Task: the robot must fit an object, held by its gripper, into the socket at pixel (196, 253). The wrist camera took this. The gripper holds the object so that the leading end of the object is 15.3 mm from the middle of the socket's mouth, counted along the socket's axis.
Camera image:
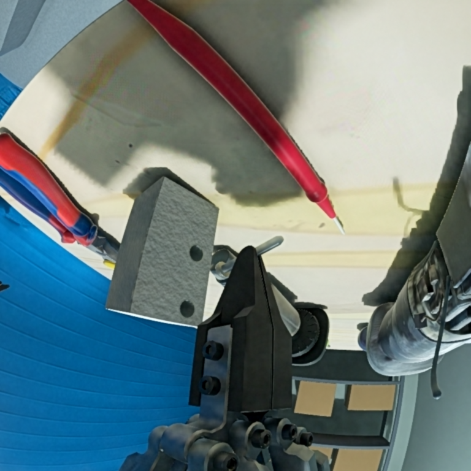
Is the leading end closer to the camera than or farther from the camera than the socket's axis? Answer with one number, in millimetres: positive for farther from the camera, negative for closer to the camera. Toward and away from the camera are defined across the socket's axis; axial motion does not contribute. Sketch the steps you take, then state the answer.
Leading end at [219, 271], socket at [196, 253]
Gap along the axis ≈ 15.3 mm
Pushed straight in, it lands at [197, 274]
Its miss has a component of 3.0 px closer to the camera
Scale that way ≈ 1.63 px/mm
Offset = 3.0 / 1.63 = 1.8 mm
Answer: -1.8
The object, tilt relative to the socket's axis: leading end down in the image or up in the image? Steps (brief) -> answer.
Leading end at [219, 271]
30 mm back along its center line: [278, 240]
If it were straight, that would be at [277, 262]
The difference has a component of 20.9 px up in the image
At about 2.77 px/mm, that's 20.9 / 2.77 = 7.5 mm
Its back end leans asin(7.5 / 30) = 14° that way, so its leading end points down in the image
Answer: down
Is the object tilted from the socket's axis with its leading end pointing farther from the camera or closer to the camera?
closer
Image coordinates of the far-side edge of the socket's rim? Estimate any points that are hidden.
[202, 252]
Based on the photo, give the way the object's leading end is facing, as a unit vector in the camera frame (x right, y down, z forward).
[-0.77, 0.46, 0.45]
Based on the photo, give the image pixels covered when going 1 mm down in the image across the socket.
2.1
